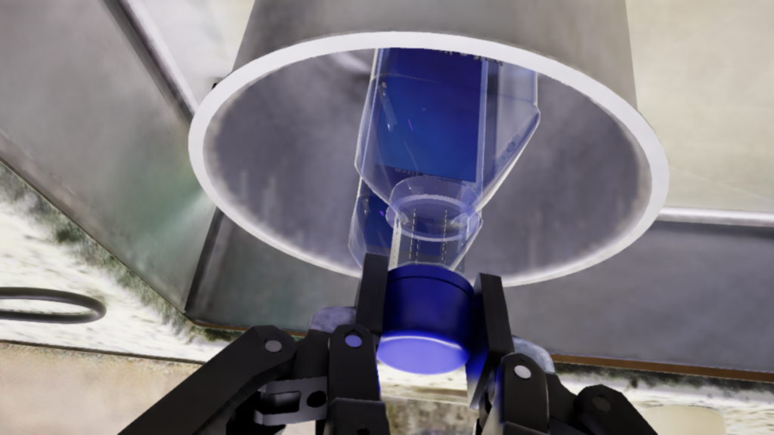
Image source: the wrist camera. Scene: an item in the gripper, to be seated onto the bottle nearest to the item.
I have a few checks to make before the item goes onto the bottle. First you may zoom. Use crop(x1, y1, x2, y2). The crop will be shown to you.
crop(350, 250, 520, 420)
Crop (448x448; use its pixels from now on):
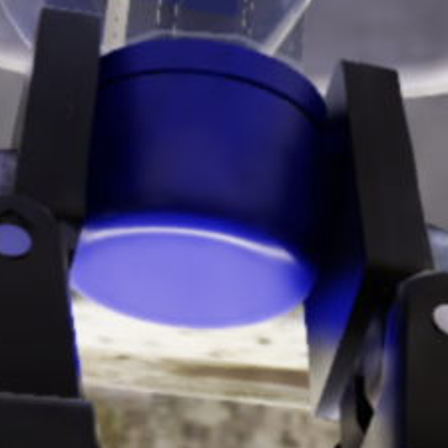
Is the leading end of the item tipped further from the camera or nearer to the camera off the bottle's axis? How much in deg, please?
Further, 10°
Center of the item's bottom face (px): [197, 112]
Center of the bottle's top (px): [202, 72]
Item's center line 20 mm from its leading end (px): [183, 262]
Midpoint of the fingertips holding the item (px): [196, 106]
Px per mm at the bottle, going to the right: 8.1
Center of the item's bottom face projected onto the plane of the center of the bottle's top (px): [201, 71]
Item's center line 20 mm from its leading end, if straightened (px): [182, 273]
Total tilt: 10°
